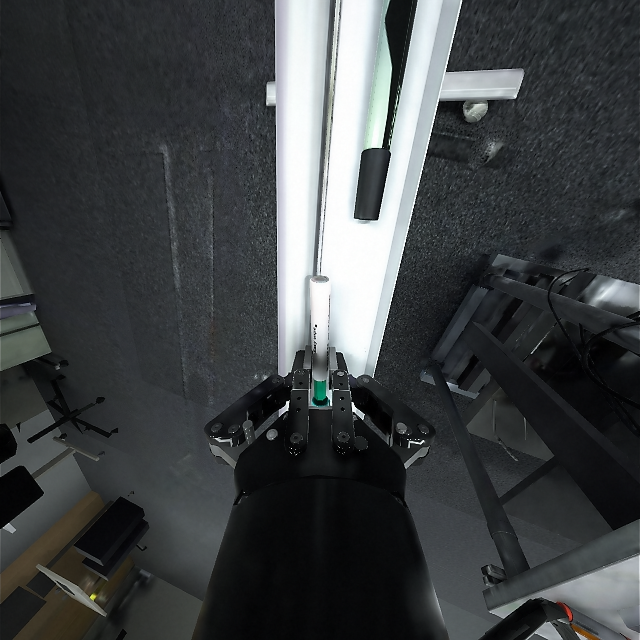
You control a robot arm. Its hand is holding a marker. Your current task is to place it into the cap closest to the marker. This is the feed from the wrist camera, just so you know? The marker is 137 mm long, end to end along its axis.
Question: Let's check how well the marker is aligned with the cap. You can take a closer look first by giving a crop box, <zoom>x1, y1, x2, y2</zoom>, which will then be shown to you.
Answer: <zoom>270, 330, 370, 430</zoom>
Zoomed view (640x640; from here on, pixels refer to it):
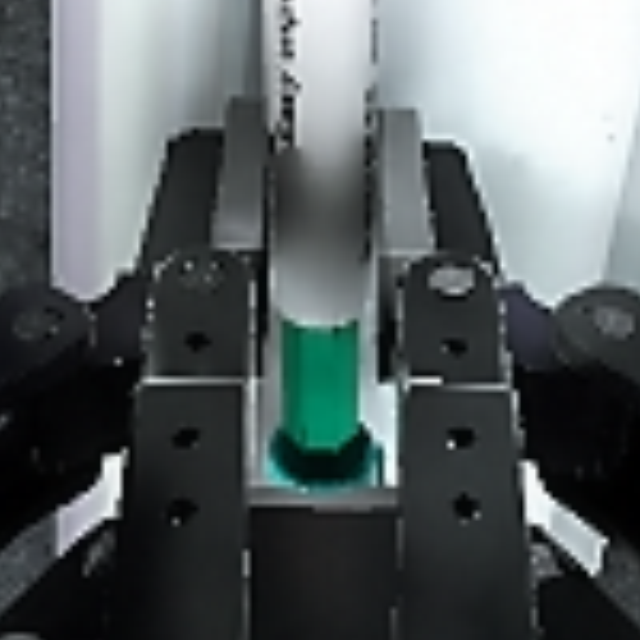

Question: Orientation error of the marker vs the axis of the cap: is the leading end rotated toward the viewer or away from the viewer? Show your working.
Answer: If it were straight, the marker would be seen about 46° from end-on
It's seen about 37° from end-on
Its rear end leans 46 - 37 = 9° toward the viewer, so its leading end points away from the viewer
Answer: Away
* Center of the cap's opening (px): (321, 448)
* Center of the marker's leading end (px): (321, 417)
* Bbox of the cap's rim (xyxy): [277, 415, 366, 482]
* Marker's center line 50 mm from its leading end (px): (321, 208)
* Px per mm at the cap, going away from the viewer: 4.4
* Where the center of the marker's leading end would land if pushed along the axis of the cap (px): (320, 430)
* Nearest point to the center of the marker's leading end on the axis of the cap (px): (322, 435)
